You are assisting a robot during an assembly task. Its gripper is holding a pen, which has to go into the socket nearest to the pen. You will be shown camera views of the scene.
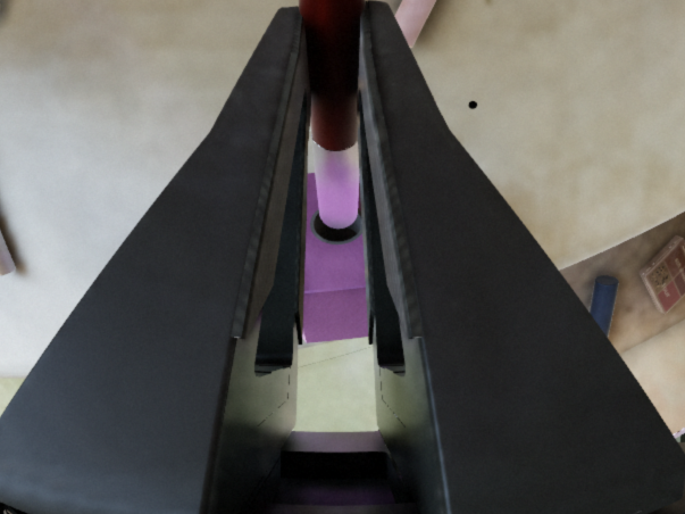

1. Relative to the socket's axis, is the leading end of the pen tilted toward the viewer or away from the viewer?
Away

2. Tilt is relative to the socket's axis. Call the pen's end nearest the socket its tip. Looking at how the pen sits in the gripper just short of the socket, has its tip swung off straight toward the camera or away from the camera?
Its tip has swung 15° away from the camera.

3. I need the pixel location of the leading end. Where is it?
[338, 212]

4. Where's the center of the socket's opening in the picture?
[337, 222]

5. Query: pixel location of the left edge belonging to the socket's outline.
[313, 224]

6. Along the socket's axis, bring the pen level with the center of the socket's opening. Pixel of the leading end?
[339, 223]
